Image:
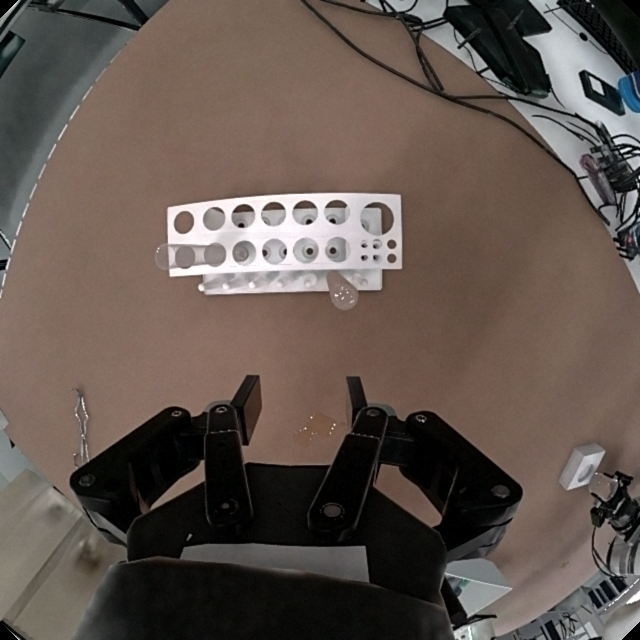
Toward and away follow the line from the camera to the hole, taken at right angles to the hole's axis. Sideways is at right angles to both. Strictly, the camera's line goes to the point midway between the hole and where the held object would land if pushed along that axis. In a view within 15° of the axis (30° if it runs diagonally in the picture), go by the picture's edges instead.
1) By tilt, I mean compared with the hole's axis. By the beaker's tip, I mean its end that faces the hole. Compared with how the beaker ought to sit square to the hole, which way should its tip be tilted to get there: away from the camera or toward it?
Toward it
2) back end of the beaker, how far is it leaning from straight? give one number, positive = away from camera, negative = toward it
-14°
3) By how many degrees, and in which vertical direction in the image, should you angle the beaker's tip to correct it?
11° up
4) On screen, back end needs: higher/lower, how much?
Lower, 11°
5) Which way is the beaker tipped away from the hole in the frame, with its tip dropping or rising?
dropping
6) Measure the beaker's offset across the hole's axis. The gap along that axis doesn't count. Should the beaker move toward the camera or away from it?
toward
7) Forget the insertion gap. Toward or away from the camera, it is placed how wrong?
Too far away from the camera
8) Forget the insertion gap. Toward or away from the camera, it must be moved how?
Toward the camera
